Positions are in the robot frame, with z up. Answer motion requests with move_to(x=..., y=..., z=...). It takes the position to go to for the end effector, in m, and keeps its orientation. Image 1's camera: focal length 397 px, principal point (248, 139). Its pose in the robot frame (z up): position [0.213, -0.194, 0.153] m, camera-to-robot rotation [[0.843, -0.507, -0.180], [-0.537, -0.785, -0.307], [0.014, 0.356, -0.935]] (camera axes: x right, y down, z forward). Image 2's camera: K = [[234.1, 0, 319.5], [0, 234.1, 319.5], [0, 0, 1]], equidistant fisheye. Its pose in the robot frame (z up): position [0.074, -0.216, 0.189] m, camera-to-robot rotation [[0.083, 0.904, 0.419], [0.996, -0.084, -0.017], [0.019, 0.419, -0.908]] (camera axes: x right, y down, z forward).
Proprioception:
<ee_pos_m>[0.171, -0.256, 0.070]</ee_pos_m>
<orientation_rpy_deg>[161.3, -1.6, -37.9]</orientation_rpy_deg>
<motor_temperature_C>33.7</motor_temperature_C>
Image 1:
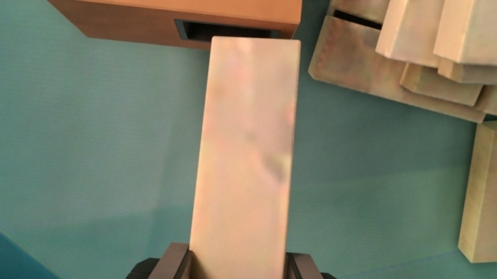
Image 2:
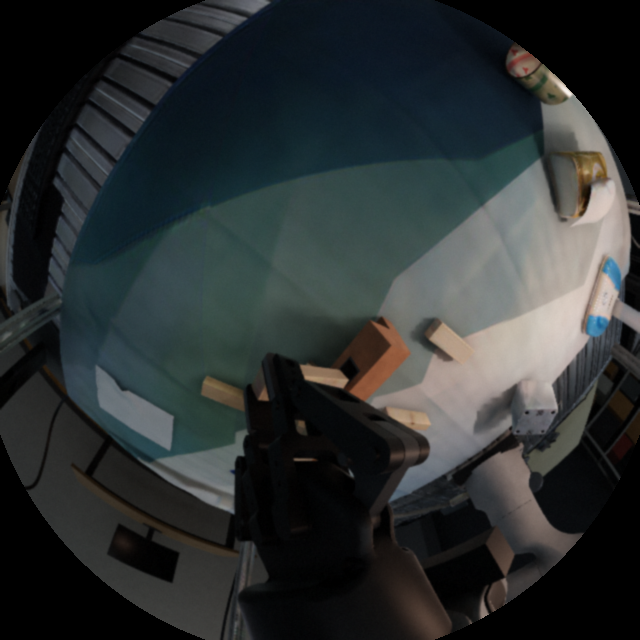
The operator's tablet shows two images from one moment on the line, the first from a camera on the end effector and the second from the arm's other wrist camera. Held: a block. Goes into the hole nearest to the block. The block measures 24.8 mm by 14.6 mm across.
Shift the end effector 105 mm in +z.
move_to(x=0.171, y=-0.256, z=0.175)

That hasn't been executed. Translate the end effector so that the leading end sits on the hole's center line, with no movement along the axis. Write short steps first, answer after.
Now at [0.171, -0.256, 0.070]
Move by [-0.008, 0.004, -0.004]
x: 0.171 - 0.008 = 0.163
y: -0.256 + 0.004 = -0.252
z: 0.070 - 0.004 = 0.066
Answer: move_to(x=0.163, y=-0.252, z=0.066)
